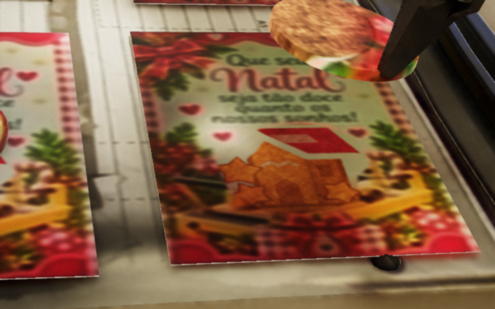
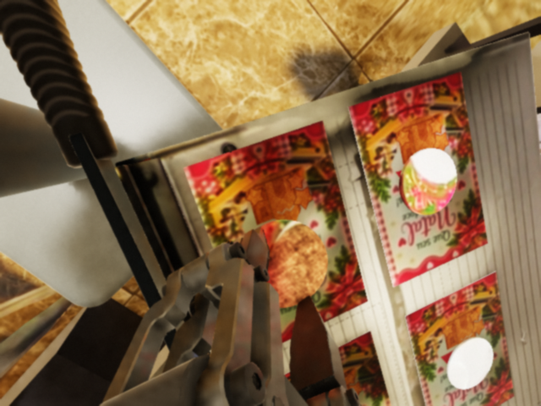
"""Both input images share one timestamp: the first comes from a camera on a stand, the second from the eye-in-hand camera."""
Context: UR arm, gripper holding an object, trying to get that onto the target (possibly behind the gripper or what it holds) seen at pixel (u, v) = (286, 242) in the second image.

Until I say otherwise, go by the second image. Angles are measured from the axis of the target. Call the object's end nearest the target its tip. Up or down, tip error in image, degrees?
Up 3°
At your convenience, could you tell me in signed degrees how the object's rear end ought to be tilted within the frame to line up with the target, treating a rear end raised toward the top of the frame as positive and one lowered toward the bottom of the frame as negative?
+3°
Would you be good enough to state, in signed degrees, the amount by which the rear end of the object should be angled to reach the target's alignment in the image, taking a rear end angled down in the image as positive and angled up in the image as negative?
-3°
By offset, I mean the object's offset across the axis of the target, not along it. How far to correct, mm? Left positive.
-15.5 mm
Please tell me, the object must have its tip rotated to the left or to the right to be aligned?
To the left.
